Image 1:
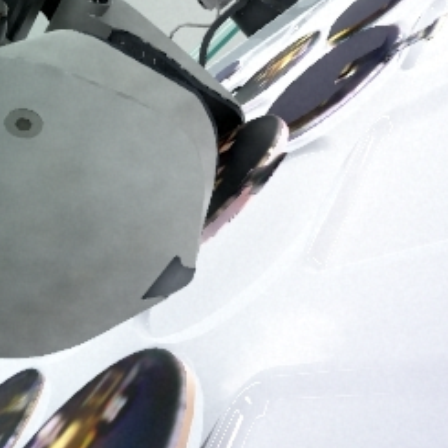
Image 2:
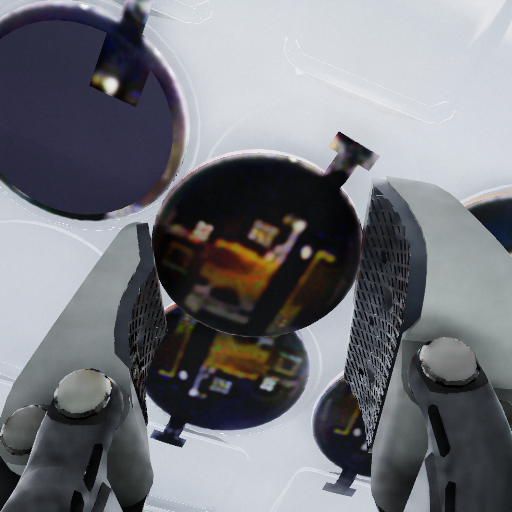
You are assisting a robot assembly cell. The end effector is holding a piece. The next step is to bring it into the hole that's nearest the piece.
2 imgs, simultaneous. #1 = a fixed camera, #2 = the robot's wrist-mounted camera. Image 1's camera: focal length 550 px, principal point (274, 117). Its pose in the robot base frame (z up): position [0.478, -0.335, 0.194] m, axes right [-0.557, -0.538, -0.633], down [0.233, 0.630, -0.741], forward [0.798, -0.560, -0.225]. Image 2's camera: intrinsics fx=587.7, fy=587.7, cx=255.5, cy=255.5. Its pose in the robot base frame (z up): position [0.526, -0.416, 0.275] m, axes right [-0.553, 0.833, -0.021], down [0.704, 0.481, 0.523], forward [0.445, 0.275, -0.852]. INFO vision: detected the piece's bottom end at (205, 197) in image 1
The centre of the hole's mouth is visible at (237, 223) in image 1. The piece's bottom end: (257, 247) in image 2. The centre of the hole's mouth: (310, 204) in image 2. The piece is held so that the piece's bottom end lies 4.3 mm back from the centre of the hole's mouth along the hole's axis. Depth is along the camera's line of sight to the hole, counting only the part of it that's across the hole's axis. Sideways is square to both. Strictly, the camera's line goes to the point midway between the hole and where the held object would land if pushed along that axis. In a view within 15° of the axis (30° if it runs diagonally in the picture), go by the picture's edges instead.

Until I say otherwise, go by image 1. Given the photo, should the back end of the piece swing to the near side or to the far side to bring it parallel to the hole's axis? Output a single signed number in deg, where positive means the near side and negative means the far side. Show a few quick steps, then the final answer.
If it were straight, the piece would be seen about 76° from end-on
It's seen about 74° from end-on
Its back end leans 76 - 74 = 2° to the near side, so its leading end points to the far side
=> -2

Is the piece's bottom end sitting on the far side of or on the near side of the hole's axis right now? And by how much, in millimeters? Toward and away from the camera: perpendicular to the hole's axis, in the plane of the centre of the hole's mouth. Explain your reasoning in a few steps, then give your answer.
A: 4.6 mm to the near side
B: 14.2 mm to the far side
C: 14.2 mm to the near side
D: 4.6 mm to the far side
Image 1: leading end at (205, 197), hole at (237, 223)
Image 2: leading end at (257, 247), hole at (310, 204)
Let g be the gap along the axis, d the offset away from image 1's camera, and s the offset to the right in image 1
s ≈ -1.1 mm
In image 1 it looks 8.6 mm out along the axis: 0.95 g + 0.32 d = 8.6
In image 2 it looks -12.6 mm across the axis (right is positive): -0.92 d - 0.39 s = -12.6
Solving: g = 4.3 mm, d = 14.2 mm
=> B
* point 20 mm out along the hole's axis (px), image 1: (165, 145)
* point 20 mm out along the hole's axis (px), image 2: (316, 251)
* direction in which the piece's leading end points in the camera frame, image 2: [0.00, -0.51, 0.86]
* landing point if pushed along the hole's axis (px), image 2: (257, 237)
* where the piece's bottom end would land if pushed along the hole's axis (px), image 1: (218, 211)
